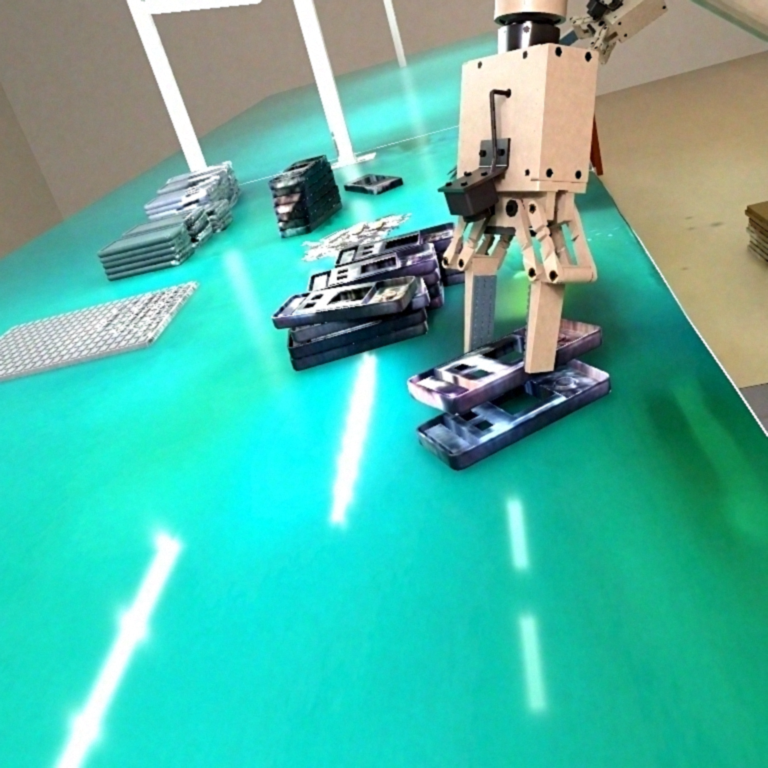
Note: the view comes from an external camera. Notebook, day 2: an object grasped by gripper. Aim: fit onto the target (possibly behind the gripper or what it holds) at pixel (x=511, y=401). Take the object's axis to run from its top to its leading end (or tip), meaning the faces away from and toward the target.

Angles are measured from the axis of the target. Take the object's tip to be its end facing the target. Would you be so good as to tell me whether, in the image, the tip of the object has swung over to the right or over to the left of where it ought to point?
It has swung 2° over to the left.
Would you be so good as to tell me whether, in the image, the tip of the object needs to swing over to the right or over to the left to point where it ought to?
It needs to swing 2° over to the right.
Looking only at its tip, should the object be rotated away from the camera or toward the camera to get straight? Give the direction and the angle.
Away from the camera, 4°
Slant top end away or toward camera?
toward
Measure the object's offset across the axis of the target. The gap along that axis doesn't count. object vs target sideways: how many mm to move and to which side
2.1 mm, left
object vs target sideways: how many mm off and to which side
2.1 mm, right
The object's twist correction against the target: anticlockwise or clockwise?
The twist correction is clockwise.
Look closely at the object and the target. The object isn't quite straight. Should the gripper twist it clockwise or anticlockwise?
clockwise
